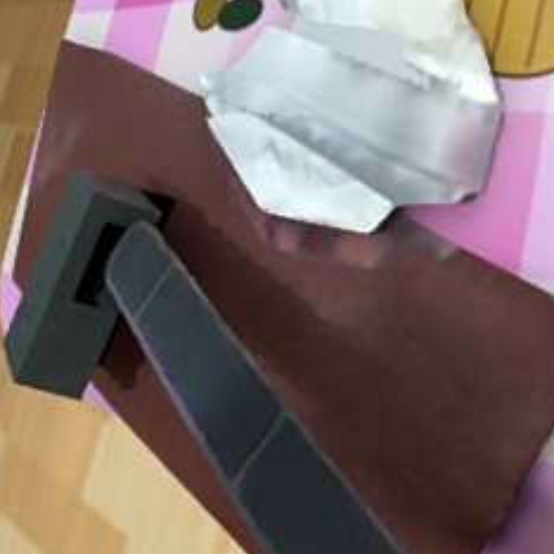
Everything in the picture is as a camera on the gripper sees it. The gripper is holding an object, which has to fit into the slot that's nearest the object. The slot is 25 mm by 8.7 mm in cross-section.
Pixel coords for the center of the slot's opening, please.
(103, 265)
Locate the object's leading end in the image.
(123, 242)
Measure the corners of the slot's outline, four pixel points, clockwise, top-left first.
(105, 220), (134, 230), (100, 309), (72, 300)
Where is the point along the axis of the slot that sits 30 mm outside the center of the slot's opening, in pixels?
(130, 309)
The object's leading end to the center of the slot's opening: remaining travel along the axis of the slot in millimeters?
1 mm
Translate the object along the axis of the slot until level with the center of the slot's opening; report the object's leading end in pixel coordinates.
(122, 241)
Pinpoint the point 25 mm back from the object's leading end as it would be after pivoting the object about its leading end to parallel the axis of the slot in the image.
(147, 276)
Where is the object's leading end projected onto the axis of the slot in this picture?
(103, 267)
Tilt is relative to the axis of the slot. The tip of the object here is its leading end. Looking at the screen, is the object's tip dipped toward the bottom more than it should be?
No
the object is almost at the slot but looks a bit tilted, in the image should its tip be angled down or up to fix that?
its tip should be angled down.
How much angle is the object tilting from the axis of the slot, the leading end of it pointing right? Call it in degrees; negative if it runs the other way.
-1
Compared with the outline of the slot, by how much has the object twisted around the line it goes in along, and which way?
Clockwise, 10°.
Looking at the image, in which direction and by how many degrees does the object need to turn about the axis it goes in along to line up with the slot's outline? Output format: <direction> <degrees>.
counterclockwise 10
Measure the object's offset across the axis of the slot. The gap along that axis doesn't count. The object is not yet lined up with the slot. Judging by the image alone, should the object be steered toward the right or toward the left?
Toward the left
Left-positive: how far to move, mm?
6 mm
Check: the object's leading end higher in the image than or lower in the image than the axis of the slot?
higher
